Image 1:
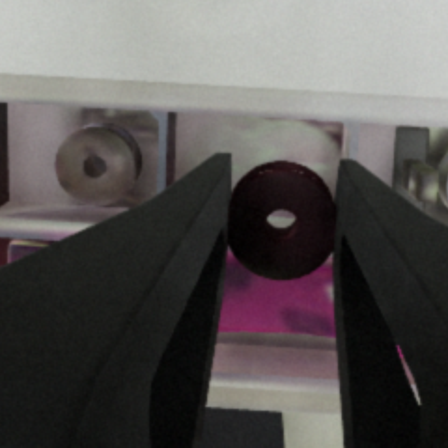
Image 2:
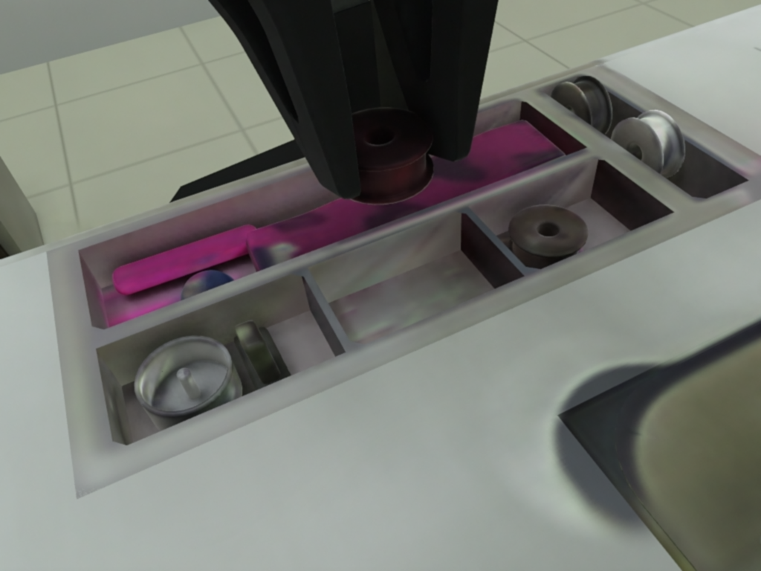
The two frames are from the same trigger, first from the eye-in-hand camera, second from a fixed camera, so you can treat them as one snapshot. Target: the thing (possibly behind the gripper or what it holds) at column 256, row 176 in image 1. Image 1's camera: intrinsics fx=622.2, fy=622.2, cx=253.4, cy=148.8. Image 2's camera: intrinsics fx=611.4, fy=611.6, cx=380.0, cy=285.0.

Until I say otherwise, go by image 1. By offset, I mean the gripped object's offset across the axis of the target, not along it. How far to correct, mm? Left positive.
6 mm

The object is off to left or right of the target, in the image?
Right

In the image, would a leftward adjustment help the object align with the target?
Yes
